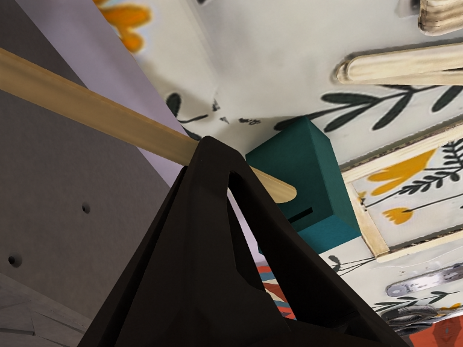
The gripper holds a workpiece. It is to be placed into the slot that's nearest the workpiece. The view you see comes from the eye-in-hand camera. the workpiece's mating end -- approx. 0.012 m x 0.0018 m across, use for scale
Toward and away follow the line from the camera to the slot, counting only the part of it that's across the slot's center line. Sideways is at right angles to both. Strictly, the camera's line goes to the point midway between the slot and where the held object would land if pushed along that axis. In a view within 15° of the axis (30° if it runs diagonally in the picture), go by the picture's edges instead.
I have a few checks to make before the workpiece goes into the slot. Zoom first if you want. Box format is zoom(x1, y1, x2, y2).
zoom(250, 160, 350, 260)
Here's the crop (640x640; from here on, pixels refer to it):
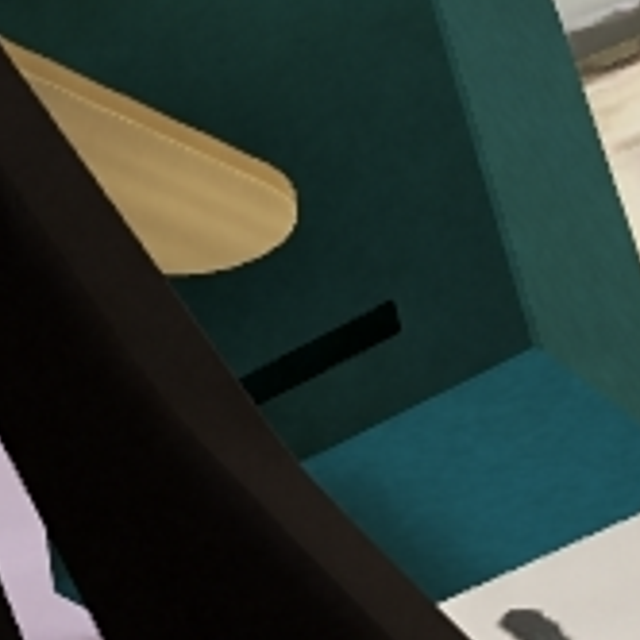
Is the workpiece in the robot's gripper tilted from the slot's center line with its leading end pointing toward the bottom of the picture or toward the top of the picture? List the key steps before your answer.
Leading end at (258, 245)
10 mm back along its center line: (142, 193)
If it were straight, that would be at (157, 173)
The difference has a component of 24.8 px toward the bottom of the picture
At about 17.6 px/mm, that's 24.8 / 17.6 = 1.4 mm
Its back end leans asin(1.4 / 10) = 8° that way, so its leading end points toward the top of the picture
Answer: Up
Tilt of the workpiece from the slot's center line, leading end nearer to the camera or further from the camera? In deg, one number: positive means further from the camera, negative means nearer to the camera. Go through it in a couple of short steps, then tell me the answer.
Leading end at (258, 245)
10 mm back along its center line: (142, 193)
If it were straight, that would be at (157, 173)
The difference has a component of 3.2 px further from the camera
At about 12.14 px/mm, that's 3.2 / 12.14 = 0.3 mm
Its back end leans asin(0.3 / 10) = 2° that way, so its leading end points nearer to the camera
Answer: -2
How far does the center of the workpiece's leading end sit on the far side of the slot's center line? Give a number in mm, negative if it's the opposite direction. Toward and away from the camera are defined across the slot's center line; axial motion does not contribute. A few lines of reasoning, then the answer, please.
Leading end at (258, 245), slot at (311, 359)
Gap along the axis ≈ 9.9 mm
Pushed straight in, it lands at (351, 310)
Its miss has a component of 5.0 px nearer to the camera
Scale that way ≈ 12.41 px/mm
Offset = 5.0 / 12.41 = 0.4 mm
Answer: -0.4
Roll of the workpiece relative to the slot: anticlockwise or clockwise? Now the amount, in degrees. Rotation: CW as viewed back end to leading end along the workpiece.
Clockwise, 8°
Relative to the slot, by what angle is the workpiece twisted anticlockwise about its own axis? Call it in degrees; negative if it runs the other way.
-8
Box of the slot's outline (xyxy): [224, 297, 402, 419]
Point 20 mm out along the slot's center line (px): (113, 227)
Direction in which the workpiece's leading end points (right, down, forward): [0.75, 0.33, 0.57]
